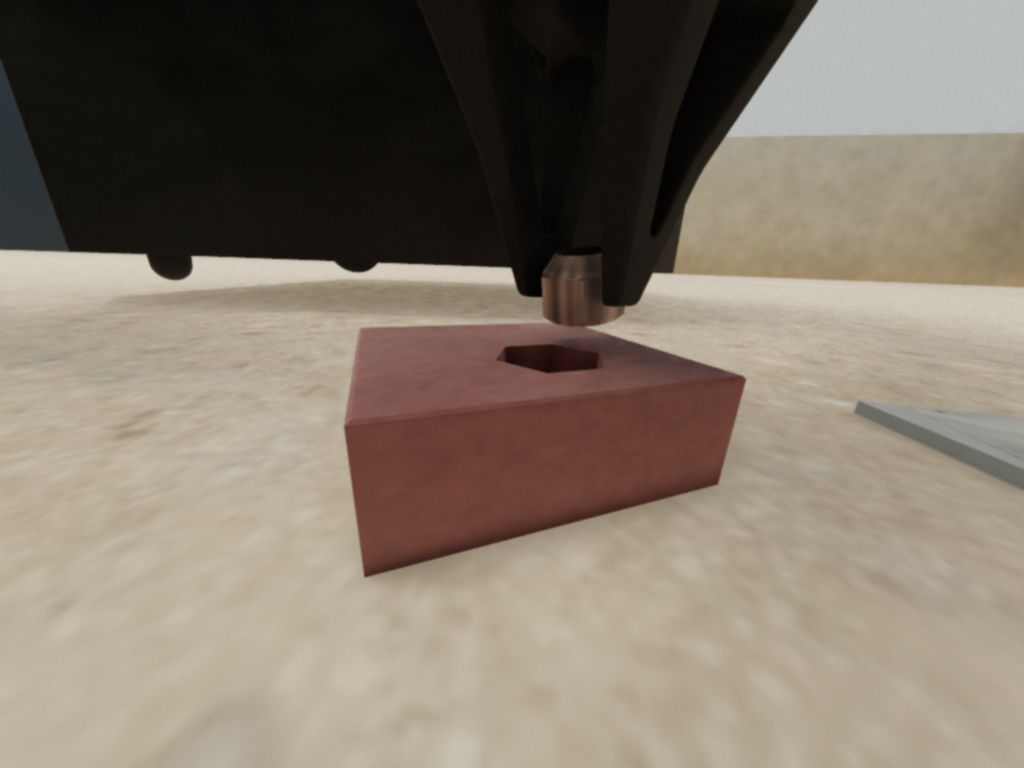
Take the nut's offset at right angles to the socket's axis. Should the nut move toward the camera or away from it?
toward

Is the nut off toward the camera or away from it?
away

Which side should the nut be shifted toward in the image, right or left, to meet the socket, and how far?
Left, 6.8 mm

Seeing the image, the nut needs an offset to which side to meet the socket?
The left

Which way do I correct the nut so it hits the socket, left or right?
left

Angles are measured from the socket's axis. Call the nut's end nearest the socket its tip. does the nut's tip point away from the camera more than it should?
yes

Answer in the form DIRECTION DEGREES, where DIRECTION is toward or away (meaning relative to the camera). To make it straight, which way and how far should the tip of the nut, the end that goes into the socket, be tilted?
toward 11

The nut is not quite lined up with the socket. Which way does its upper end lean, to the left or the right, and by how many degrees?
To the left, 5°

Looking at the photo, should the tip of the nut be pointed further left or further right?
It should be pointed further left.
